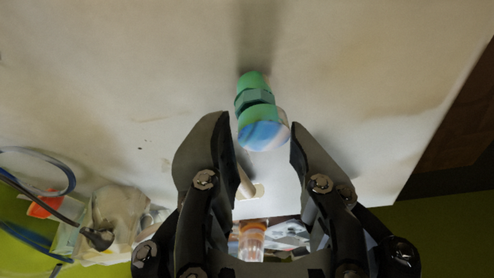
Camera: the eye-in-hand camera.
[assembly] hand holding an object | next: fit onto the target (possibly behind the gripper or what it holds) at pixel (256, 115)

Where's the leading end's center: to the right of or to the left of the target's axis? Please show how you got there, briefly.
Leading end at [261, 121], target at [256, 115]
Gap along the axis ≈ 5.3 mm
Pushed straight on, it lands at [261, 115]
Its miss has a component of 5.1 px to the right
Scale that way ≈ 1.55 px/mm
Offset = 5.1 / 1.55 = 3.3 mm
=> right

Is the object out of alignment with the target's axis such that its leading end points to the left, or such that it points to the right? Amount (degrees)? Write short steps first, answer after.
Leading end at [261, 121]
10 mm back along its center line: [262, 134]
If it were straight, that would be at [262, 133]
The difference has a component of 0.2 px to the left
At about 1.66 px/mm, that's 0.2 / 1.66 = 0.1 mm
Its tail end leans asin(0.1 / 10) = 1° that way, so its leading end points to the right
=> 1° right
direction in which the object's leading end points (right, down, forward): [0.01, -0.81, 0.59]
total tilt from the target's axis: 3°
